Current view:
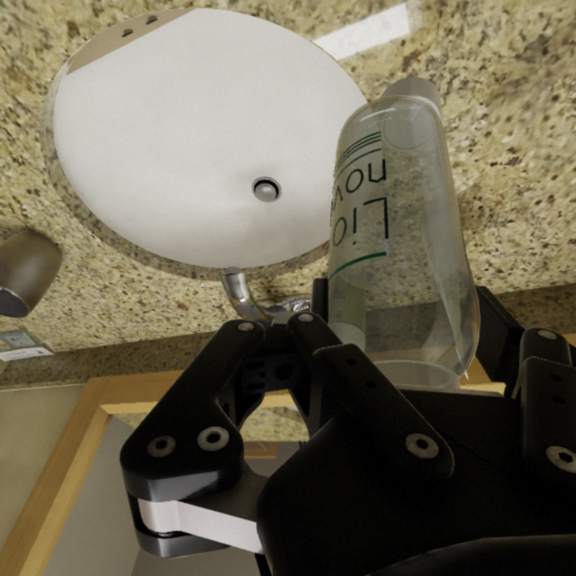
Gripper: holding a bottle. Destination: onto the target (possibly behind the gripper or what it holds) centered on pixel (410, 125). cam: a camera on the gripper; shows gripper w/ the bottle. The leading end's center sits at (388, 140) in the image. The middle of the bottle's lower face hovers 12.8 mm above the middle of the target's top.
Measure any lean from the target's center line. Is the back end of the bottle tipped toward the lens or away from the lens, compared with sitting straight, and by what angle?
Away from the lens, 11°

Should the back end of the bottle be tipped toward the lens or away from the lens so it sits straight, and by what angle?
Toward the lens, 11°
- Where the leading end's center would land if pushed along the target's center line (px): (388, 128)
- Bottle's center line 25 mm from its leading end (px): (390, 173)
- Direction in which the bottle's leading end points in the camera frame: [0.10, -0.86, 0.49]

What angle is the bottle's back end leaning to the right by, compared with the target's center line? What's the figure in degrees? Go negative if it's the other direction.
-1

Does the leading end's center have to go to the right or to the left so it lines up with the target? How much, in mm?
Right, 11.9 mm

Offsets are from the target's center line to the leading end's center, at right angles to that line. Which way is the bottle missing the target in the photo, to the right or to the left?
It's missing it to the left.
